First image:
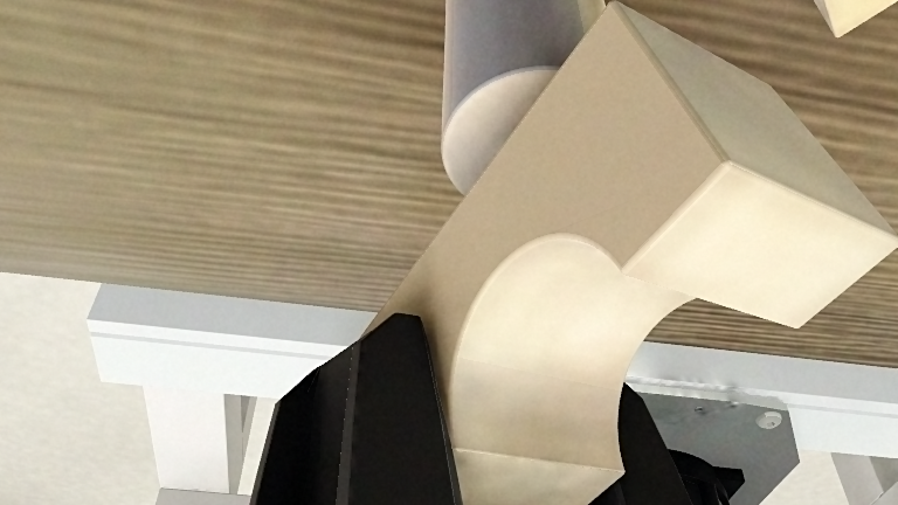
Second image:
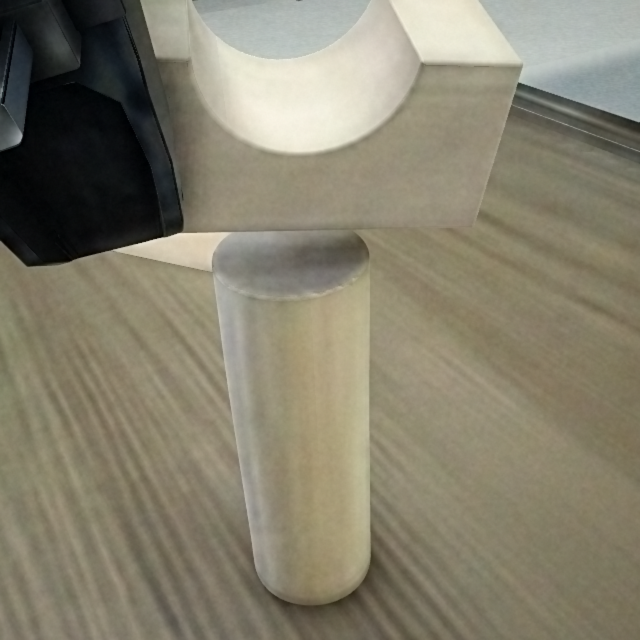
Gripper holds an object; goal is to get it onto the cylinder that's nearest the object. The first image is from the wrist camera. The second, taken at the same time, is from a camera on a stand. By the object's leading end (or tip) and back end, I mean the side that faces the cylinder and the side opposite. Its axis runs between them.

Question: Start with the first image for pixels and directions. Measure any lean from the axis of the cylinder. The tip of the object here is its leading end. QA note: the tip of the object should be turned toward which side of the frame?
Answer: Right
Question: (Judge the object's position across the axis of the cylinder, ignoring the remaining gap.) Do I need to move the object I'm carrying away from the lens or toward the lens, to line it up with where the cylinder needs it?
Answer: I need to move it toward the lens.
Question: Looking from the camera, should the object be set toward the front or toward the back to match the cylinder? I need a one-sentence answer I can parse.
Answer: It should be set toward the front.
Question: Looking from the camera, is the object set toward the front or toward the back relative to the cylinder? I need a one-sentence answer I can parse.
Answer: It is set toward the back.
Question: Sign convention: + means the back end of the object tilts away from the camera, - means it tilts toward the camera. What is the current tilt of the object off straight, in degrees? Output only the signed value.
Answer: +3
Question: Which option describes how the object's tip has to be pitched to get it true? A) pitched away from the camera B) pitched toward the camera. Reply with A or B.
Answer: A
